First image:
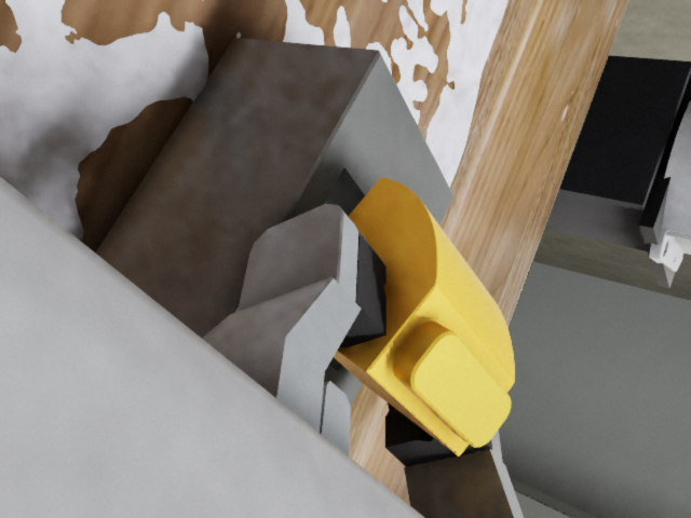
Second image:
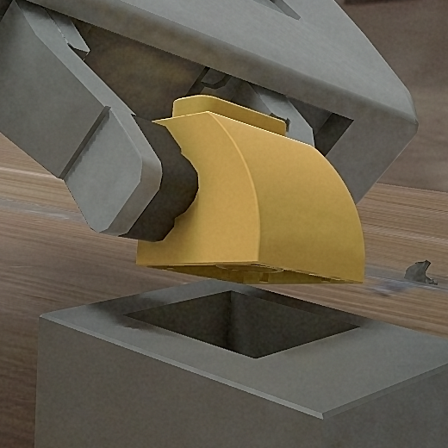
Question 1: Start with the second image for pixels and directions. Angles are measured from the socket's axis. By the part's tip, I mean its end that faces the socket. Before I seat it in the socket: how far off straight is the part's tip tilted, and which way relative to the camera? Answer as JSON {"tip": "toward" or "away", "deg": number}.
{"tip": "toward", "deg": 19}
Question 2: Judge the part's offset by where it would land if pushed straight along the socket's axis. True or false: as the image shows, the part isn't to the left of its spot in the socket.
True
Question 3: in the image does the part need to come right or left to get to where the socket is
left
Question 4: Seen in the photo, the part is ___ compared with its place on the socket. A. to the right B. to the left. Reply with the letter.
A
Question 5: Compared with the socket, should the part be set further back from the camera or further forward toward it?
Further forward
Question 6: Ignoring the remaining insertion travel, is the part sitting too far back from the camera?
Yes.
